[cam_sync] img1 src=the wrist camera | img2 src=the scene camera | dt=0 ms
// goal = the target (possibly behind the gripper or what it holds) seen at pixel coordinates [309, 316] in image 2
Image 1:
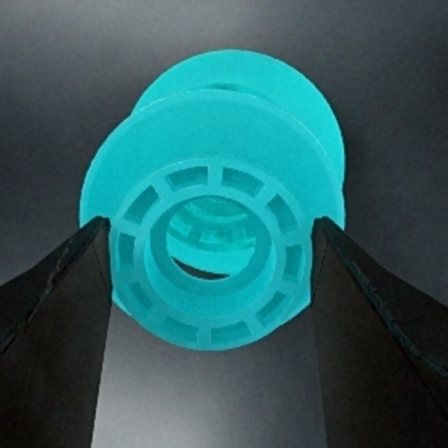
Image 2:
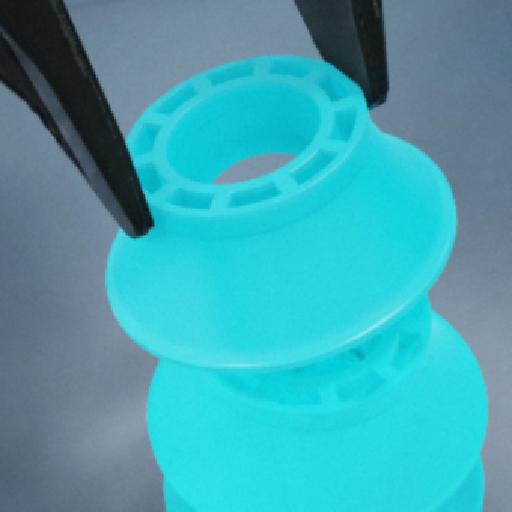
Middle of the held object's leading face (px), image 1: (211, 221)
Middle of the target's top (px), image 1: (220, 168)
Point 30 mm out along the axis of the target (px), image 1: (202, 176)
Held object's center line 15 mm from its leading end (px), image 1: (210, 242)
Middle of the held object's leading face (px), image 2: (277, 243)
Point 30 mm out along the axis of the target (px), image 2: (302, 195)
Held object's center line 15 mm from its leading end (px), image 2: (257, 178)
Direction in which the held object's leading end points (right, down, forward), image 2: [0.29, 0.73, 0.62]
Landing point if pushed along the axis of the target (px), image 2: (279, 270)
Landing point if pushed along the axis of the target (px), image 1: (215, 217)
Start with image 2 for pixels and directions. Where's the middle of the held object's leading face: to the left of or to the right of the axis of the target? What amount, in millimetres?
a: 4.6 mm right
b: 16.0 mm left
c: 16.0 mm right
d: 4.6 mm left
d
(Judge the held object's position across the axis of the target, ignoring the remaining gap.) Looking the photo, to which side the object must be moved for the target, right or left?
Right
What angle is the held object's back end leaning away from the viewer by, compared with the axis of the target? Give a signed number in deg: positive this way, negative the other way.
+6
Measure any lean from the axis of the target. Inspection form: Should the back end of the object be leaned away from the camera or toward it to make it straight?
The back end should be leaned 6° toward the camera.
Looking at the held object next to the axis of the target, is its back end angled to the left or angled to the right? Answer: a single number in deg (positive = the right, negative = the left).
-10
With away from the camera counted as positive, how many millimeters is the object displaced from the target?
11.3 mm
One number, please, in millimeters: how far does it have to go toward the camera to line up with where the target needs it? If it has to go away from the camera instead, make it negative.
+11.3 mm
